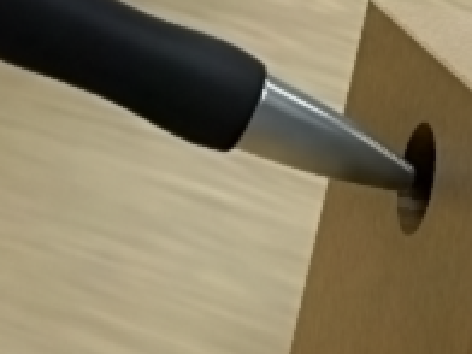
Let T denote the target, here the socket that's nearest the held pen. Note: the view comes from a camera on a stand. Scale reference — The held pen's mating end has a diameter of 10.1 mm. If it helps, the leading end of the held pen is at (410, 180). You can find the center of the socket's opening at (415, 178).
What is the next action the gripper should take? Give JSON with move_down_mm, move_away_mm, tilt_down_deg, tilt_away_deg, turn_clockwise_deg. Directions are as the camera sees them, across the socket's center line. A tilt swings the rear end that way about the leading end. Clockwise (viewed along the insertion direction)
{"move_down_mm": -0.2, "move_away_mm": -0.1, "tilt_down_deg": 14, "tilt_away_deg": 0, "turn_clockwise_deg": 0}

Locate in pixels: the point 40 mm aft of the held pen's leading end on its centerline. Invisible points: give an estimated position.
(25, 12)

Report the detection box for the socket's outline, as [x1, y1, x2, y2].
[397, 122, 435, 235]

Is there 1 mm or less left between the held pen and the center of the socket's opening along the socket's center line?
Yes

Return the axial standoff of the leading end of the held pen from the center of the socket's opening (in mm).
0.4 mm

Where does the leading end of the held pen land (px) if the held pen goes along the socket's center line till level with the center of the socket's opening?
(415, 181)
